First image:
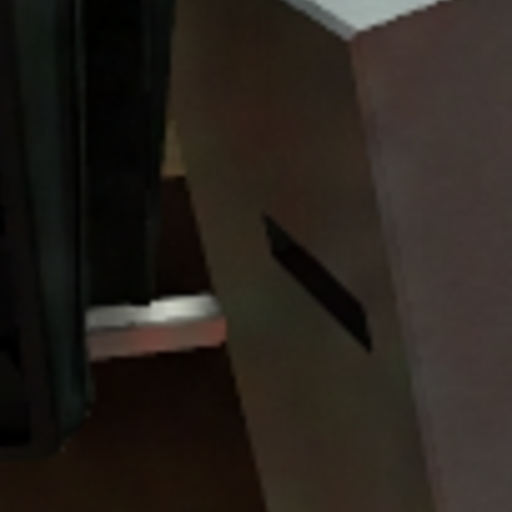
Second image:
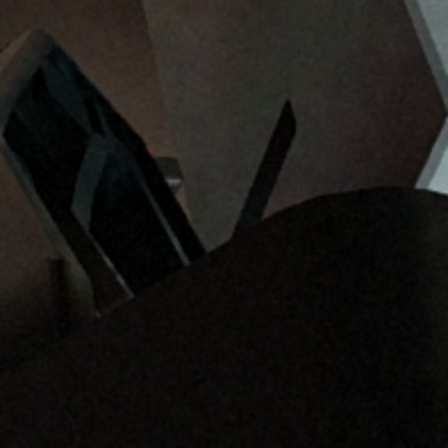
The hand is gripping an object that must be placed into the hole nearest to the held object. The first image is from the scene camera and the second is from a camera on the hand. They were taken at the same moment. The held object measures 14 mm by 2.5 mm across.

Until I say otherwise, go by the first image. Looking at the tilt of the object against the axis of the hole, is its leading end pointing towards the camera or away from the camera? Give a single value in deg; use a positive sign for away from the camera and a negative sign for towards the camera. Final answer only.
5.3

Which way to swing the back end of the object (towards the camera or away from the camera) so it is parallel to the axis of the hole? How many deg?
Away, 5.3 degrees

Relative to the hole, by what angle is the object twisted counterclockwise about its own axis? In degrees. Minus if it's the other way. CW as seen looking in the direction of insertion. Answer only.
-11.1

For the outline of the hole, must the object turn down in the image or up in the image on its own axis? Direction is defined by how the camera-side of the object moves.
Up

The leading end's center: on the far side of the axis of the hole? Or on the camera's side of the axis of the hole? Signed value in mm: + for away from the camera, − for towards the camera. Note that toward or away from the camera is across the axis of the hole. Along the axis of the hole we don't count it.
0.0

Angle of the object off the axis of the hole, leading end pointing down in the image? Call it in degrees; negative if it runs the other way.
13.3
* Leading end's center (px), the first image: [220, 318]
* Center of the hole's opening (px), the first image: [314, 278]
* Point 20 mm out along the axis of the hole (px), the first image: [33, 382]
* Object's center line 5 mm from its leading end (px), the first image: [147, 326]
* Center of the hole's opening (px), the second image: [260, 191]
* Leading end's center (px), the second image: [175, 179]
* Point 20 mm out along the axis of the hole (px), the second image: [5, 155]
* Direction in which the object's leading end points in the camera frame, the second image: [0.88, 0.02, 0.47]
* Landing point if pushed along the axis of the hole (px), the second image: [259, 191]
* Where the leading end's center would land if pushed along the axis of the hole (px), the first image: [316, 282]
